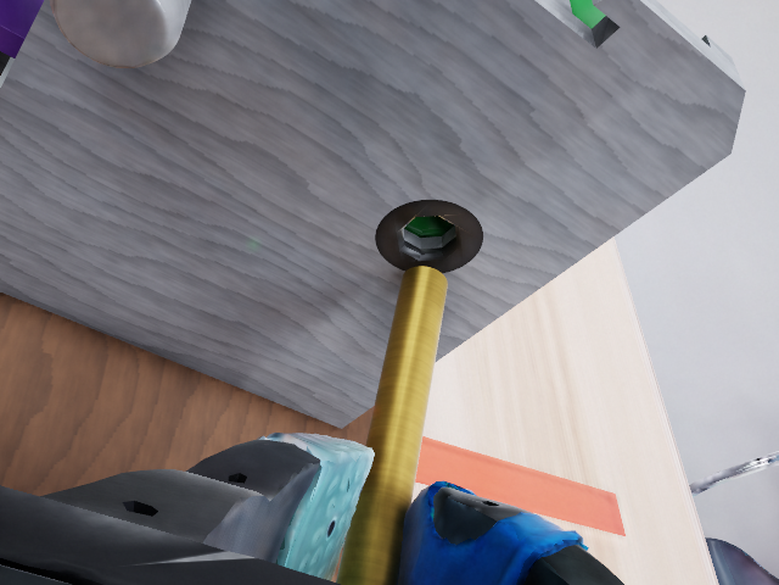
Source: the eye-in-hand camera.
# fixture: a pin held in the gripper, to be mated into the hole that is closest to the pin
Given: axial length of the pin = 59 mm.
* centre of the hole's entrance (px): (429, 238)
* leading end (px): (425, 279)
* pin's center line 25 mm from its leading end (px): (402, 399)
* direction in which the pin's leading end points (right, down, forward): [0.17, -0.74, 0.65]
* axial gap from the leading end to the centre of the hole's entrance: 2 mm
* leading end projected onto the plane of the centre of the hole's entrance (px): (425, 270)
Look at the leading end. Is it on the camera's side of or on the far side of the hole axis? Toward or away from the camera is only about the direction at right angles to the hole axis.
far side
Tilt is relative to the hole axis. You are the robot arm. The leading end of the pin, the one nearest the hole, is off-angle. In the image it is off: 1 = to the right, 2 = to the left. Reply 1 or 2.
1
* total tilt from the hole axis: 8°
